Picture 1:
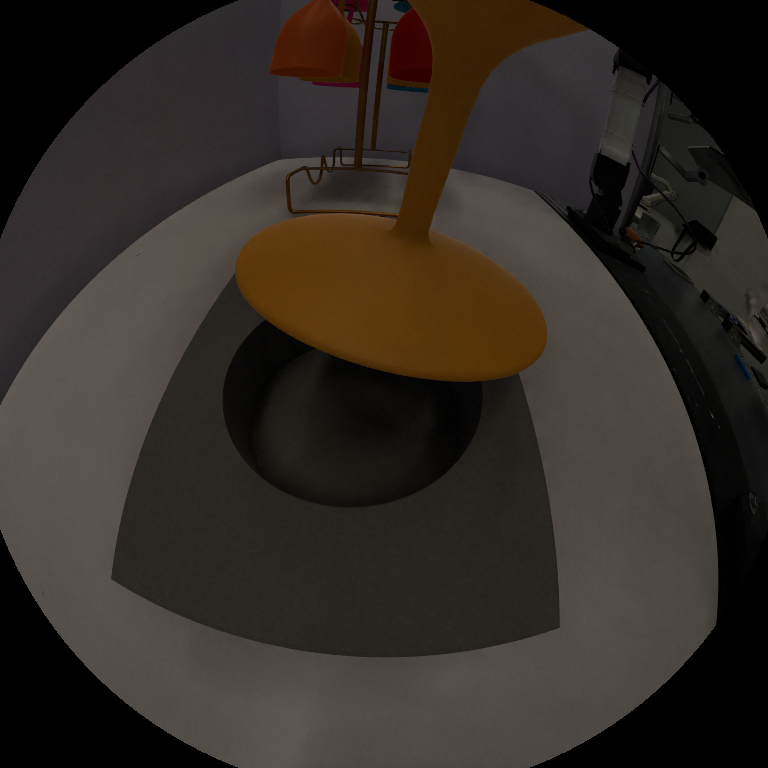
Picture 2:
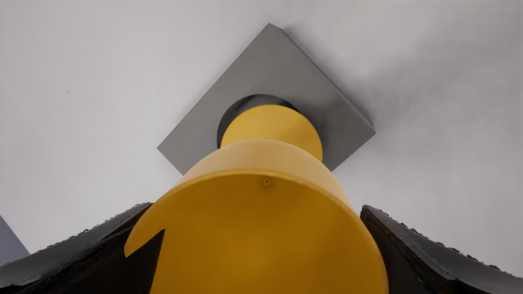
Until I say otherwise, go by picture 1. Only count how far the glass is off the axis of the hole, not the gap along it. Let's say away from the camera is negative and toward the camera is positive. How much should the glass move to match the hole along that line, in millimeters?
+8 mm

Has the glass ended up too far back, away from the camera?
Yes

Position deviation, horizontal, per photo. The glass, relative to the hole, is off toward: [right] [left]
Right

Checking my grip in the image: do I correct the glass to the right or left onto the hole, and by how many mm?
Left, 12 mm

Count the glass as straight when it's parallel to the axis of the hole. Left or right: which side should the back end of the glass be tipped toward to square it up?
Left

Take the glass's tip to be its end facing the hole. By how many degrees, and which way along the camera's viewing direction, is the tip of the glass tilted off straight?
6° toward the camera
